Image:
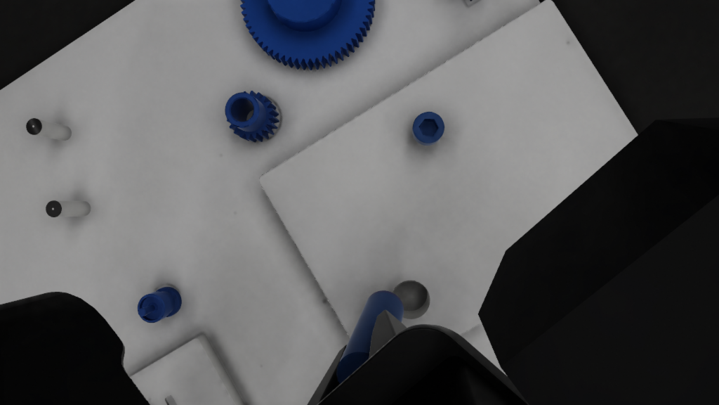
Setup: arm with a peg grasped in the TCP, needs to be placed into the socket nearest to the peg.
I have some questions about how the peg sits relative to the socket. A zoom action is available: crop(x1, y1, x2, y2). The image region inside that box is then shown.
crop(320, 235, 490, 405)
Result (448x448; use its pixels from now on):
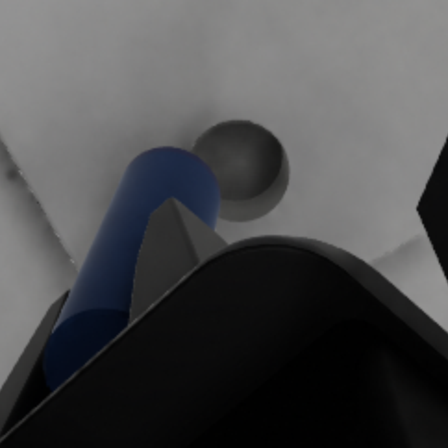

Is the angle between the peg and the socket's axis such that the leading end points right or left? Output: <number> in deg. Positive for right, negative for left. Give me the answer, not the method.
7

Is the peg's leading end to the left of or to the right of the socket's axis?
left

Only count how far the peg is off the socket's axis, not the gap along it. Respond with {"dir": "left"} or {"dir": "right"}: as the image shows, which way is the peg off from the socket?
{"dir": "left"}

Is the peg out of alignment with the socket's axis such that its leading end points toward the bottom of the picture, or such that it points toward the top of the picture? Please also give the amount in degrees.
up, 10°

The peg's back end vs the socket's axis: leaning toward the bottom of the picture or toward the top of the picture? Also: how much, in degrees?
down, 10°

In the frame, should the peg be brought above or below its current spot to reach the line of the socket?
Above

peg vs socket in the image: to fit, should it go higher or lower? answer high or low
high

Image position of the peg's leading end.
(170, 193)

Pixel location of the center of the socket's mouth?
(238, 170)

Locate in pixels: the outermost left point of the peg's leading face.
(120, 190)

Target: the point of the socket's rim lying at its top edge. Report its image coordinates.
(237, 120)

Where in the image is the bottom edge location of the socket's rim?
(238, 221)

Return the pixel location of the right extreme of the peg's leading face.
(221, 197)

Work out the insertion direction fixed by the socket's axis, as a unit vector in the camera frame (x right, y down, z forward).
[0.08, 0.01, 1.00]

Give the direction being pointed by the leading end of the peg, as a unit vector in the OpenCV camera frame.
[0.20, -0.17, 0.96]

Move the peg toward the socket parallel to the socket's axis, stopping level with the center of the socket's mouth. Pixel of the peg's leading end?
(171, 177)

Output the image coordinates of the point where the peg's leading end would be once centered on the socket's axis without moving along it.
(240, 186)

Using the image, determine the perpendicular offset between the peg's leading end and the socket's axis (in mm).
11.1 mm

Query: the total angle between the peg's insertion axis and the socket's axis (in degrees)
13°
